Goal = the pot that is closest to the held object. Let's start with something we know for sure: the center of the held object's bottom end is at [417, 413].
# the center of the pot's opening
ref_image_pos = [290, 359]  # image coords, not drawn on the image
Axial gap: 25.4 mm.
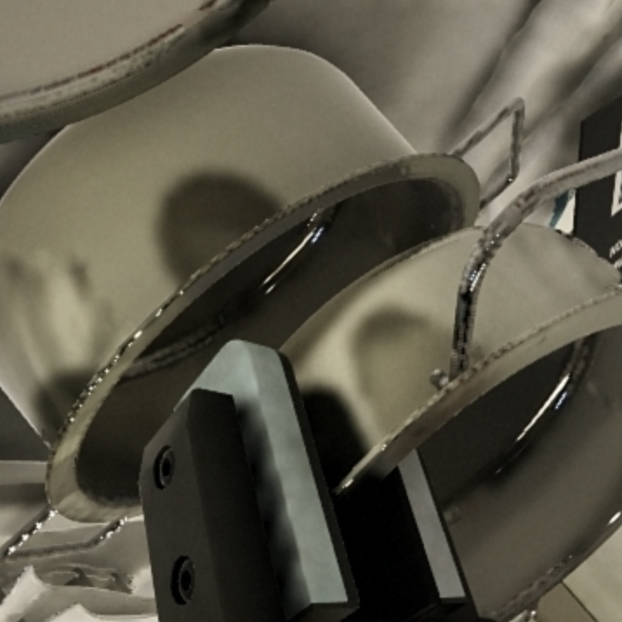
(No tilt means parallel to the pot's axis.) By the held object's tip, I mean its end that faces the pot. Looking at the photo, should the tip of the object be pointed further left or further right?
It should be pointed further left.

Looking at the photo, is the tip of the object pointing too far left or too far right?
It's pointing too far right.

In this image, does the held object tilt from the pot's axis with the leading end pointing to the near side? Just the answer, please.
no

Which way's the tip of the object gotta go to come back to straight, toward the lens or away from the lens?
Toward

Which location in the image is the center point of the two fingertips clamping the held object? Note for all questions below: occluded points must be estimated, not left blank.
[279, 392]

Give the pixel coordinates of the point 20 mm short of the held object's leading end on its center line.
[477, 485]

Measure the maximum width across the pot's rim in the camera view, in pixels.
476

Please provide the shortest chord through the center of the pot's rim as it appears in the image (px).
157

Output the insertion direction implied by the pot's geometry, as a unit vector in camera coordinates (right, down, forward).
[-0.65, -0.75, 0.10]

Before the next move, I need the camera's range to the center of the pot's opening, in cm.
14.6 cm

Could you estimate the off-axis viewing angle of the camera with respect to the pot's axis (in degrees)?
72

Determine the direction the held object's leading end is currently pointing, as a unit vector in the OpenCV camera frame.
[-0.56, -0.68, 0.48]

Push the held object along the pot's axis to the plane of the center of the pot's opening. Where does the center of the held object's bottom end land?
[334, 318]
